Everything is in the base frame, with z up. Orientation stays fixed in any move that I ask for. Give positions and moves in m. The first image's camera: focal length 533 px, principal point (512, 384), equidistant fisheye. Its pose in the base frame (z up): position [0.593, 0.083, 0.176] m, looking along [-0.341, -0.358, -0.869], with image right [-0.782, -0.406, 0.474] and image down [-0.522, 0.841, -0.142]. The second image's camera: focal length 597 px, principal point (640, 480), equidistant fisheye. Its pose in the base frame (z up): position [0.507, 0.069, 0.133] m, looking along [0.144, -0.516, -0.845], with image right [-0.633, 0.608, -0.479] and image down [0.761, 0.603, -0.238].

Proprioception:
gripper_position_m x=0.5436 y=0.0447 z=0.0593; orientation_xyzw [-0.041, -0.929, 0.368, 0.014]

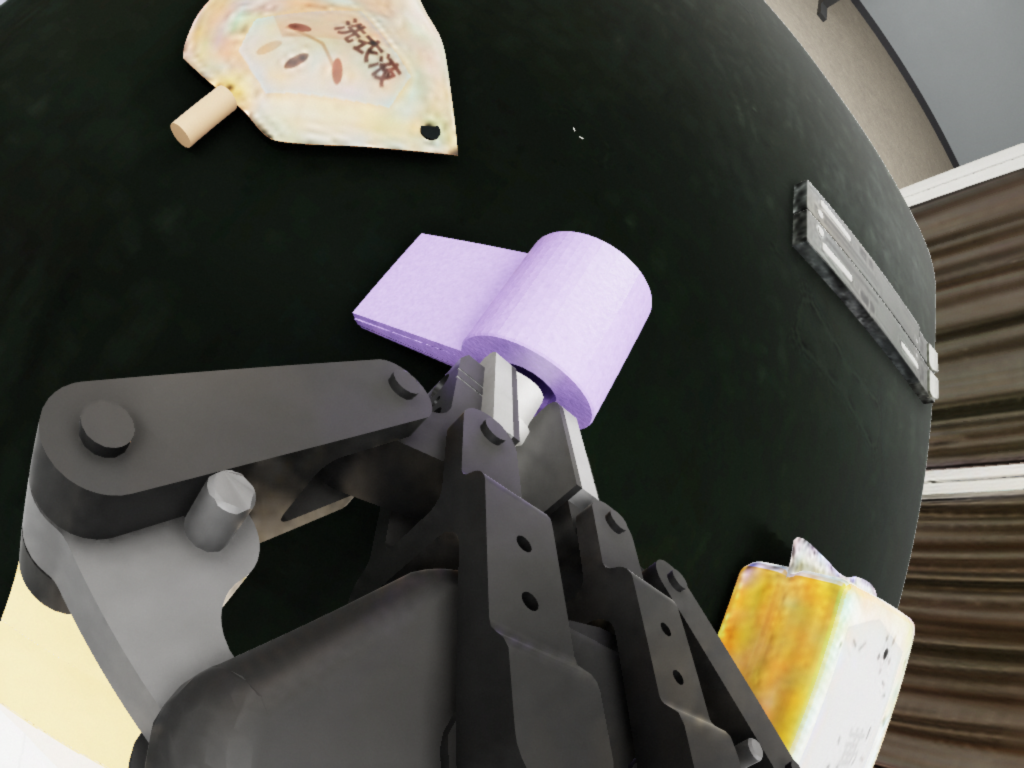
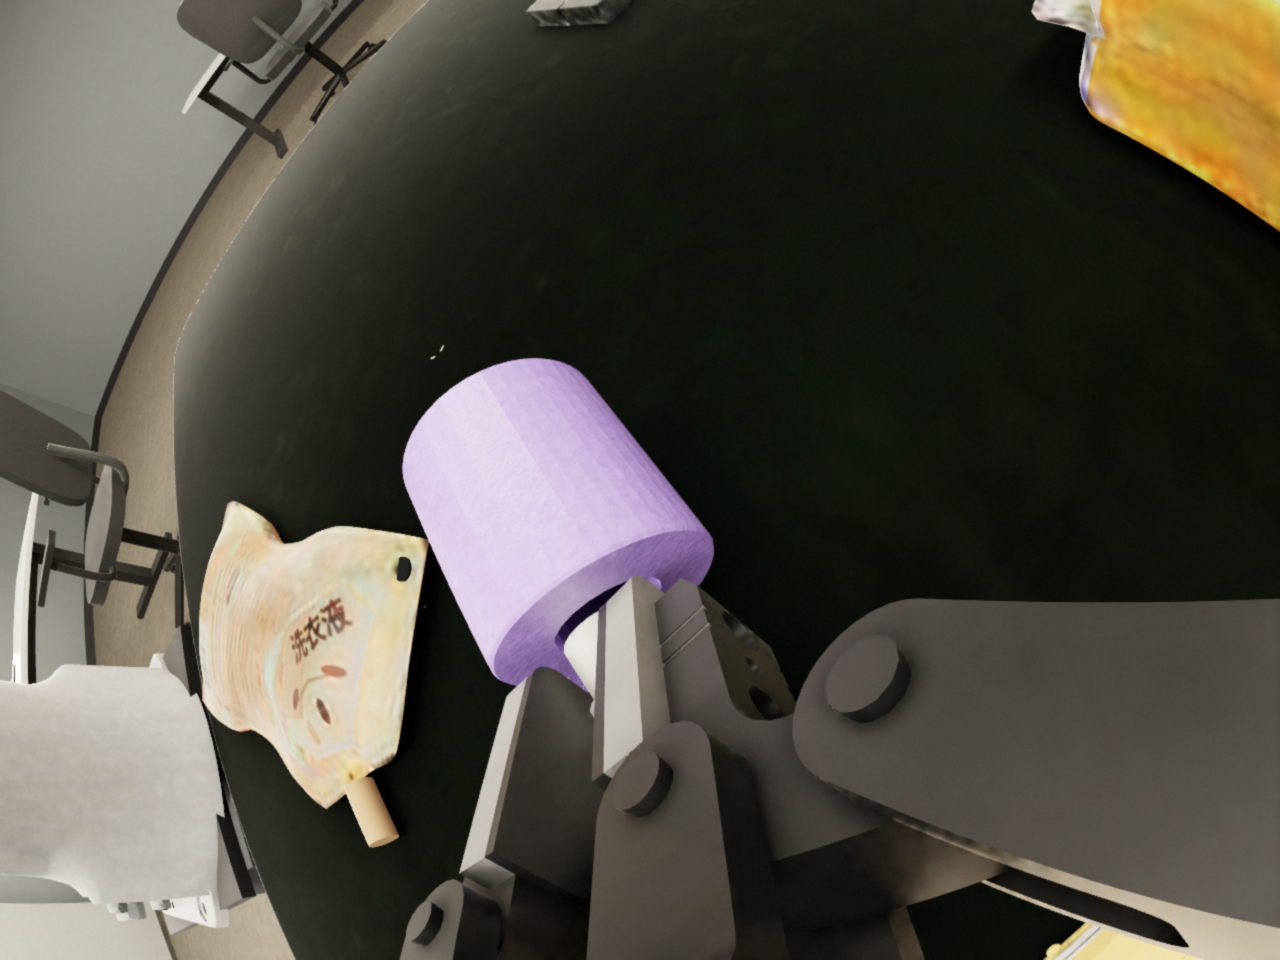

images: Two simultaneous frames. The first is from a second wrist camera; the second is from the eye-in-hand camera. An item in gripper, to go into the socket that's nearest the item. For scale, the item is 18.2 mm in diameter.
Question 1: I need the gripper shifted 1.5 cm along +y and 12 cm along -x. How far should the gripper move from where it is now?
x=-0.1200 y=0.0150 z=0.0000
